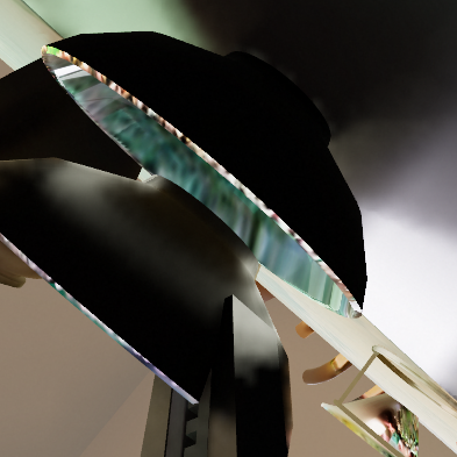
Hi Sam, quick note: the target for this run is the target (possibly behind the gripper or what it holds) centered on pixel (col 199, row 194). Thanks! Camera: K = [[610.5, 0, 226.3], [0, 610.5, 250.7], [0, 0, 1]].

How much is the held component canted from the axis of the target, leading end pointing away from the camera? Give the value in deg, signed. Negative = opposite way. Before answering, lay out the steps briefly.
If it were straight, the held component would be seen about 85° from end-on
It's seen about 80° from end-on
Its rear end leans 85 - 80 = 5° closer to the camera, so its leading end points farther from the camera
=> 5

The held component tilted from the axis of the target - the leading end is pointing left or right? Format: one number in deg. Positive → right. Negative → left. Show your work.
Leading end at (205, 222)
20 mm back along its center line: (141, 295)
If it were straight, that would be at (143, 296)
The difference has a component of 2.1 px left
At about 4.89 px/mm, that's 2.1 / 4.89 = 0.4 mm
Its rear end leans asin(0.4 / 20) = 1° that way, so its leading end points right
=> 1

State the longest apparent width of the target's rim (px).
394 px

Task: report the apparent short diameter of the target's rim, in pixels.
46 px

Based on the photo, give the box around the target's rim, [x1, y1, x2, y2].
[48, 56, 351, 313]

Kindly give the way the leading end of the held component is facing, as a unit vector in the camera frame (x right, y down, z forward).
[0.64, -0.75, 0.16]

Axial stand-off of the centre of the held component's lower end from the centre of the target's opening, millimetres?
4.3 mm

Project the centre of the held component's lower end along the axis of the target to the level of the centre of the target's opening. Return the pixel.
(218, 206)

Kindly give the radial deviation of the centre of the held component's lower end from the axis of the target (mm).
6.5 mm
